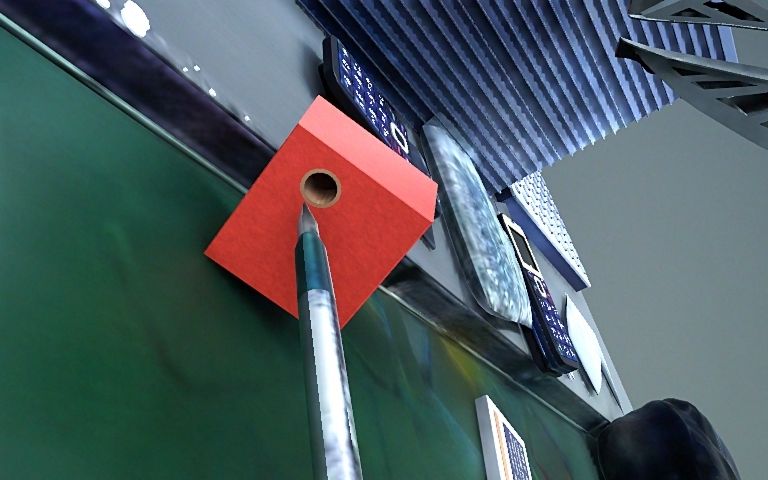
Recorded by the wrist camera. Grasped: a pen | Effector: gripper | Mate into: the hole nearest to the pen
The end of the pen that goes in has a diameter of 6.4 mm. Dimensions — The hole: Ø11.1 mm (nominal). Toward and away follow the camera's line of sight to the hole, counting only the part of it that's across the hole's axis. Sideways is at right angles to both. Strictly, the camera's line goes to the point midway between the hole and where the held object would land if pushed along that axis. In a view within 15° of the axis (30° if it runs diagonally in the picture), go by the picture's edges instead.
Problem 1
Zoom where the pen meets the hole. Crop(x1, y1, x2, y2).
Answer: crop(240, 150, 350, 260)
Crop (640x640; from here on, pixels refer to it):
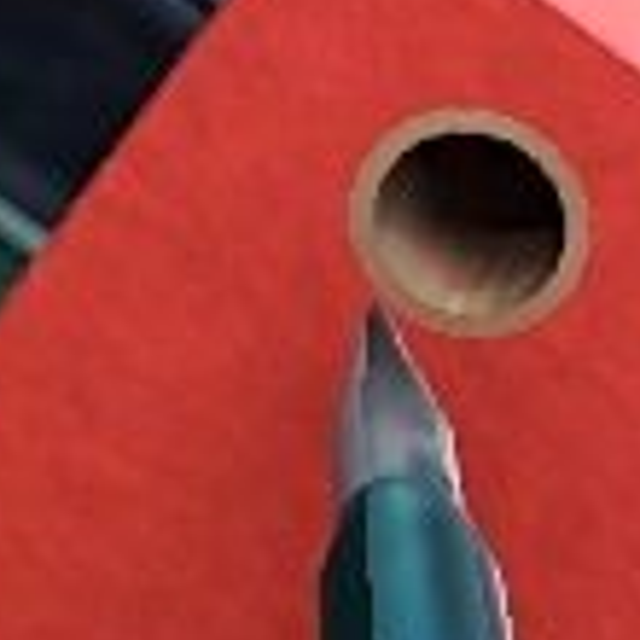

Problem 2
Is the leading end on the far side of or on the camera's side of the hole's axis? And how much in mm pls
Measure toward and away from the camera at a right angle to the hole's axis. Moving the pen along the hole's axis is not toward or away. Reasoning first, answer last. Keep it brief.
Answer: Leading end at (374, 307), hole at (469, 224)
Gap along the axis ≈ 3.0 mm
Pushed straight in, it lands at (383, 288)
Its miss has a component of 96.8 px away from the camera
Scale that way ≈ 16.07 px/mm
Offset = 96.8 / 16.07 = 6.0 mm
Answer: Far side, 6.0 mm

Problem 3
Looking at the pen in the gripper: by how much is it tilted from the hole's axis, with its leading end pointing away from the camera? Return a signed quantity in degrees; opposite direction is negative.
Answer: -3

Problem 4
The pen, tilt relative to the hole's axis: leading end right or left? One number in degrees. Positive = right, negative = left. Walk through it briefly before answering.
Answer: Leading end at (374, 307)
30 mm back along its center line: (409, 607)
If it were straight, that would be at (264, 515)
The difference has a component of 171.3 px right
At about 19.47 px/mm, that's 171.3 / 19.47 = 8.8 mm
Its back end leans asin(8.8 / 30) = 17° that way, so its leading end points left
Answer: -17

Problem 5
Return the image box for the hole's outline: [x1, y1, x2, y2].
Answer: [373, 131, 565, 315]

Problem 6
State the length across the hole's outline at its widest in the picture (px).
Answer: 198 px

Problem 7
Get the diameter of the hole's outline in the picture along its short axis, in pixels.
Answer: 180 px

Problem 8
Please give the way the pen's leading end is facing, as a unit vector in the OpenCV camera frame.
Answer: [-0.14, -0.56, 0.82]

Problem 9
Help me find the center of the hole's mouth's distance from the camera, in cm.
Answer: 27.6 cm

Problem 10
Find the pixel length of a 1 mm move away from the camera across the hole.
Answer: 16.2

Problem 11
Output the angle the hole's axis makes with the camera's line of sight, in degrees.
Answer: 22 degrees

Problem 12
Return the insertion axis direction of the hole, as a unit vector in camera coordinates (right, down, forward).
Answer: [0.10, -0.40, 0.91]
